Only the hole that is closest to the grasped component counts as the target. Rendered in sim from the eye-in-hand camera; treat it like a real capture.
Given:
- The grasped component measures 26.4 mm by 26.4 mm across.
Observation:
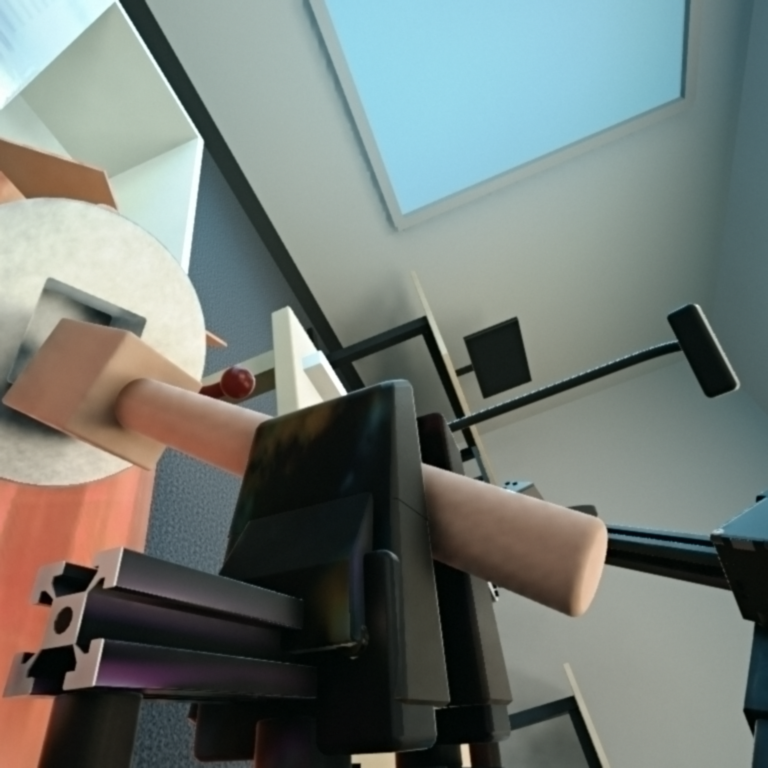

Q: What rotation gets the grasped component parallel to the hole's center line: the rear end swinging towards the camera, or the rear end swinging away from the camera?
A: towards
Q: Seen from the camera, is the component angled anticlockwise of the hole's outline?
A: No
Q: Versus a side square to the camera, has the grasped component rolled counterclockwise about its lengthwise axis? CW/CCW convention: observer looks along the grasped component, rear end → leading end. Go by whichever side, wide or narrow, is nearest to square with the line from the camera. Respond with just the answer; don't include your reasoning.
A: no
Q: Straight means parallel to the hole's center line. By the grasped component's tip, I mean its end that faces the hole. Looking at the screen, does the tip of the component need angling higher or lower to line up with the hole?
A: Lower
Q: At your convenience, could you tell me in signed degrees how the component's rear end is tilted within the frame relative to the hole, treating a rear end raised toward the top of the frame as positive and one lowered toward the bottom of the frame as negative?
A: -2°
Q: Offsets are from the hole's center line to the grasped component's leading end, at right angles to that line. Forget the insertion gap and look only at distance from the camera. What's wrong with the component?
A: Too close to the camera.
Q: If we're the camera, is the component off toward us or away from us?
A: toward us
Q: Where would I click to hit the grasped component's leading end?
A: [74, 382]
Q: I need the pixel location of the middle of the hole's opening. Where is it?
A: [83, 347]
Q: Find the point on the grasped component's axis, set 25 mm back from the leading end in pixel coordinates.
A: [123, 398]
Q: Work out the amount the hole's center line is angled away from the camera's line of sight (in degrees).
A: 23
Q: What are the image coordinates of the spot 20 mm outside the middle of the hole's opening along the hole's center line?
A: [117, 352]
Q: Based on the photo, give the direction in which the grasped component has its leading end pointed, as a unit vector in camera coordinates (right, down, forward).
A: [-0.81, -0.17, 0.56]
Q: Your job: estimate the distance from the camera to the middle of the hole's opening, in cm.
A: 17.8 cm
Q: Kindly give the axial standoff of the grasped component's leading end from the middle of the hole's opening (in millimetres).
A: 3.5
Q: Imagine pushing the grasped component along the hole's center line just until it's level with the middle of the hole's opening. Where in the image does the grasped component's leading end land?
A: [69, 380]
